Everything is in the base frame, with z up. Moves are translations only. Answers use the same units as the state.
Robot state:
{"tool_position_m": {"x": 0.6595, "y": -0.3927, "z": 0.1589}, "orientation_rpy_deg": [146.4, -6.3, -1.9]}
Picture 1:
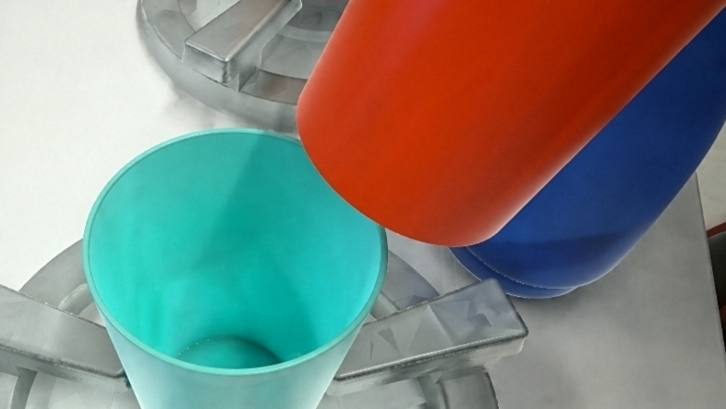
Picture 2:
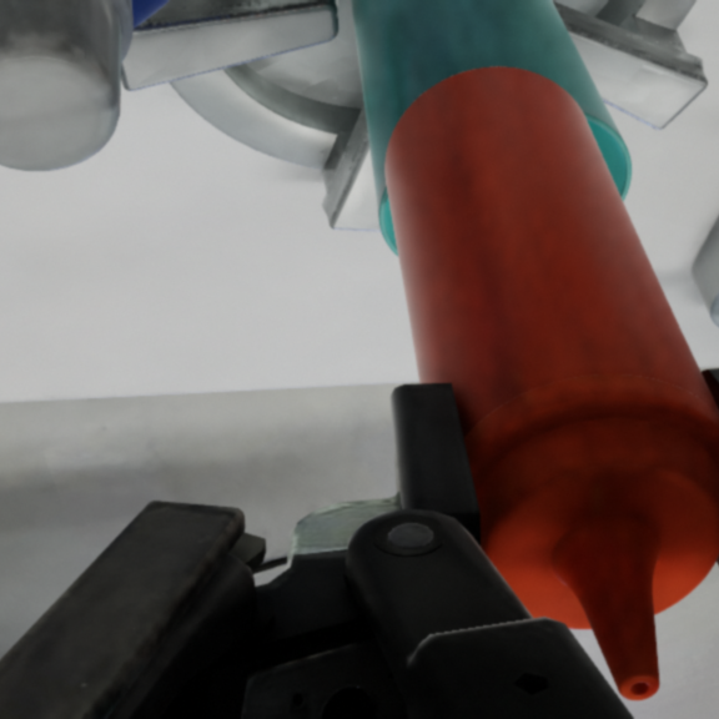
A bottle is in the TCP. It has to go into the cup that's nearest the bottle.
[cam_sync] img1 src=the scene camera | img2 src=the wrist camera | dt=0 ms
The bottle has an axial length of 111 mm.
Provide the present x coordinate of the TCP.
0.6595
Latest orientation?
[146.4, -6.3, -1.9]
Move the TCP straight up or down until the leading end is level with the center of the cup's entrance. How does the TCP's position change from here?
{"x": 0.0000, "y": 0.0000, "z": -0.0118}
